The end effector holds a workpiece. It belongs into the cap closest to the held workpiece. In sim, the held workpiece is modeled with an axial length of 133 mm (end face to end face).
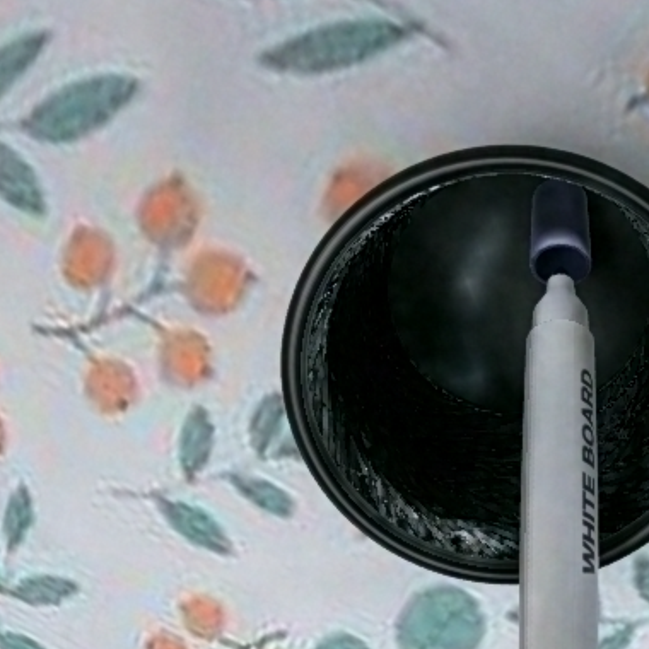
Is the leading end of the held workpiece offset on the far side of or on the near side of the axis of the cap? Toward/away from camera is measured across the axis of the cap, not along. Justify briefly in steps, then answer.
Leading end at (560, 268), cap at (560, 265)
Gap along the axis ≈ 9.1 mm
Pushed straight in, it lands at (560, 244)
Its miss has a component of 21.0 px to the near side
Scale that way ≈ 2.89 px/mm
Offset = 21.0 / 2.89 = 7.3 mm
Answer: Near side
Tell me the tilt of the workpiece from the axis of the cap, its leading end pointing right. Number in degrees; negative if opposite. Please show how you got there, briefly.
Leading end at (560, 268)
50 mm back along its center line: (559, 423)
If it were straight, that would be at (563, 424)
The difference has a component of 3.3 px left
At about 4.74 px/mm, that's 3.3 / 4.74 = 0.7 mm
Its rear end leans asin(0.7 / 50) = 1° that way, so its leading end points right
Answer: 1
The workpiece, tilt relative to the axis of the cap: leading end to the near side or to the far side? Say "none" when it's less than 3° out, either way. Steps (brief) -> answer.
If it were straight, the workpiece would be seen about 41° from end-on
It's seen about 41° from end-on
Its rear end leans 41 - 41 = 0°
Answer: none
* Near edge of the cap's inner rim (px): (560, 246)
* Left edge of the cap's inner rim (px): (534, 266)
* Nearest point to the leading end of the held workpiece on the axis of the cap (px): (561, 289)
